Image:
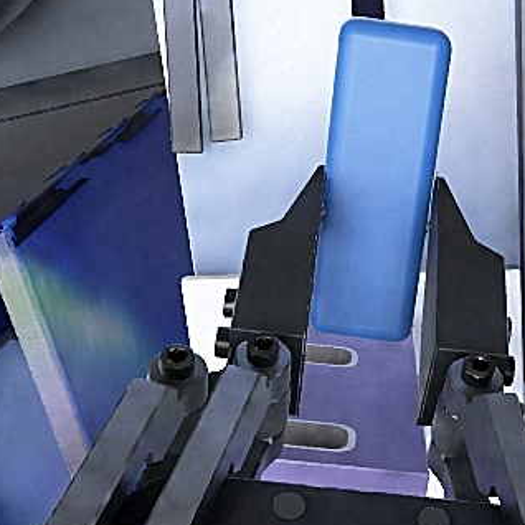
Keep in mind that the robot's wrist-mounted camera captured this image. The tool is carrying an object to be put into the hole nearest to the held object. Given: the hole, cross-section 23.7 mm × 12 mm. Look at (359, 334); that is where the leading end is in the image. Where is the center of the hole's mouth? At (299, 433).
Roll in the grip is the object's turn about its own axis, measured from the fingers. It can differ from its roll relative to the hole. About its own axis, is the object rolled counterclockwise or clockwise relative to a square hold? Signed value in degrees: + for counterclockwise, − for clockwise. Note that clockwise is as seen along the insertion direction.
1
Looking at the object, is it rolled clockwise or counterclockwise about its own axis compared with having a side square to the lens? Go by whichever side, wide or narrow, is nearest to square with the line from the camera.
counterclockwise
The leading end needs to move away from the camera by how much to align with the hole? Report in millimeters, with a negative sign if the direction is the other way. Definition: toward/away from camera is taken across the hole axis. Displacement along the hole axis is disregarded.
9.4
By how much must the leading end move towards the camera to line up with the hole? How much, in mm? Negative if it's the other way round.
-9.4
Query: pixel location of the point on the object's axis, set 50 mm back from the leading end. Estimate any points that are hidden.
(387, 111)
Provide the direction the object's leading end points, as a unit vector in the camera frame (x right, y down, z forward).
[-0.13, 0.94, 0.33]
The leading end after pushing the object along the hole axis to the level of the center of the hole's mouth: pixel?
(344, 458)
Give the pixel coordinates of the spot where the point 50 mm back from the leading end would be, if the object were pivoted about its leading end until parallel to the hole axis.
(386, 112)
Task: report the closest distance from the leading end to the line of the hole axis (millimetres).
14.7 mm
